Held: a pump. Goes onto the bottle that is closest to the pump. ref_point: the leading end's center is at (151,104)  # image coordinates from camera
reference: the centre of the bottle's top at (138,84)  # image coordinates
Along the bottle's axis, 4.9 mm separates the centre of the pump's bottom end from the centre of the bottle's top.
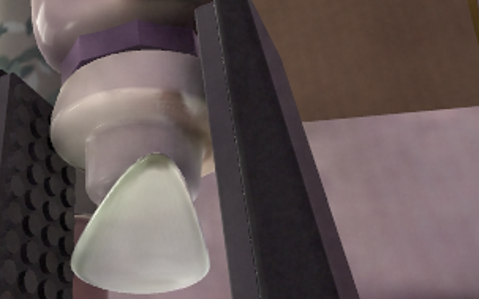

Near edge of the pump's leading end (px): (148,44)
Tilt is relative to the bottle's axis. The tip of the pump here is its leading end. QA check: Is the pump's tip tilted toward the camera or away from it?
The tip is tilted 10° away from the camera.
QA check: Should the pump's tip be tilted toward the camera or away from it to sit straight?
The tip should be tilted 10° toward the camera.
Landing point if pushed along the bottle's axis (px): (148,78)
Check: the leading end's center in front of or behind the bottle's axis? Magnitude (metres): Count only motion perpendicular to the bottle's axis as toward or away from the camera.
In front, 0.0021 m
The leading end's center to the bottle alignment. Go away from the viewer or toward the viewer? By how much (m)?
Away, 0.0021 m
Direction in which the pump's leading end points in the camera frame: [0.00, -0.78, 0.63]
